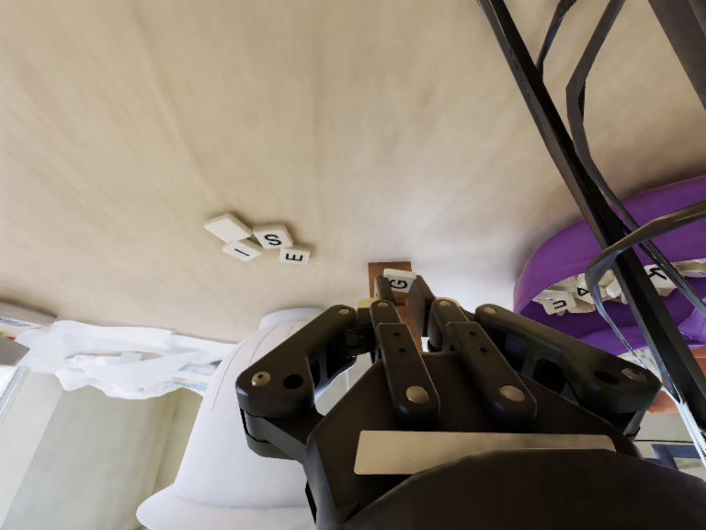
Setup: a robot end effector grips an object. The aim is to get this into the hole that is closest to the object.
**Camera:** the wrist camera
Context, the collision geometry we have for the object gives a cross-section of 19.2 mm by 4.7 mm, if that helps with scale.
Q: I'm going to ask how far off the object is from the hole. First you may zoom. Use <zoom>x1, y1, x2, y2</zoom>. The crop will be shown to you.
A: <zoom>360, 230, 460, 330</zoom>
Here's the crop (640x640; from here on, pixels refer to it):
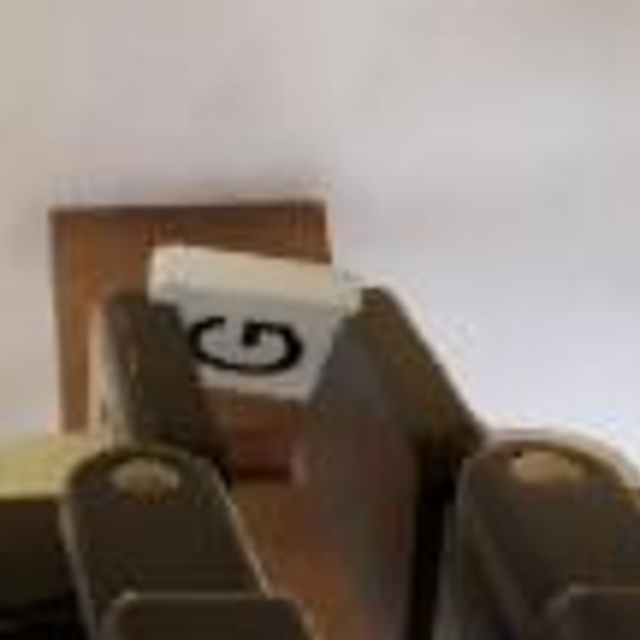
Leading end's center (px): (234, 373)
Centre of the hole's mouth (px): (213, 456)
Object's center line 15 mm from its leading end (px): (251, 297)
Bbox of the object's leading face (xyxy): [137, 340, 331, 408]
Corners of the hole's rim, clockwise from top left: (114, 432), (306, 427), (313, 481), (118, 486)
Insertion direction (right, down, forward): [0.03, 0.49, 0.87]
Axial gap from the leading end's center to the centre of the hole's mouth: 14.8 mm
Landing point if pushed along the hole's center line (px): (219, 429)

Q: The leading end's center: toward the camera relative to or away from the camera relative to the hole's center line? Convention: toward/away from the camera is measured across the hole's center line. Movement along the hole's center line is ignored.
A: Away

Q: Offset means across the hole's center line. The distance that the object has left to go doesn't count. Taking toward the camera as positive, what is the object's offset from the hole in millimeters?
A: -3.3 mm

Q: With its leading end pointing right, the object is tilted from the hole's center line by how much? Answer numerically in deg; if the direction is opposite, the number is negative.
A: 1

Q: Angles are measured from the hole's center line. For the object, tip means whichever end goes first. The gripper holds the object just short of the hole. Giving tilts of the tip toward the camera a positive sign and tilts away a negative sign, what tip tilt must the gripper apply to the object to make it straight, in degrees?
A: -5°

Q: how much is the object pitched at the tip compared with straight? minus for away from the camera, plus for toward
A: +5°

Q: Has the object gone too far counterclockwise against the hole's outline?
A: No

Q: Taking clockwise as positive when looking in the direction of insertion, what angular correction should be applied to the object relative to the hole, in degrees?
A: -11°

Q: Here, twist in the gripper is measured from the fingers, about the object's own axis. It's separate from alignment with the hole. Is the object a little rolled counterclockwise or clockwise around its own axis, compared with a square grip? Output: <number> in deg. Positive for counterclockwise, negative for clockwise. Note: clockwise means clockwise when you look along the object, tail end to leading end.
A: -11
